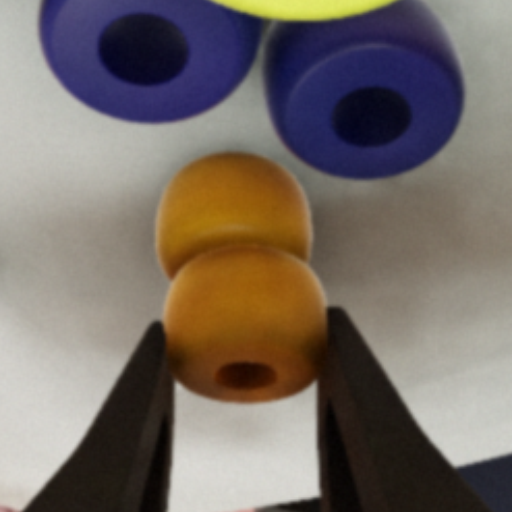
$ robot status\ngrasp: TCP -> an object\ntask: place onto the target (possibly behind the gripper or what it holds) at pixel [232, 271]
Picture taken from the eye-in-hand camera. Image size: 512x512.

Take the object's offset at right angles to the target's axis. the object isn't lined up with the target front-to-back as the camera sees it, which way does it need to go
forward, toward the camera
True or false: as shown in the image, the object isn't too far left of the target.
True
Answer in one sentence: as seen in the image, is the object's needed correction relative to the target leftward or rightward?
Its needed correction is leftward.
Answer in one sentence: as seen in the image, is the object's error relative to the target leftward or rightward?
Its error is rightward.
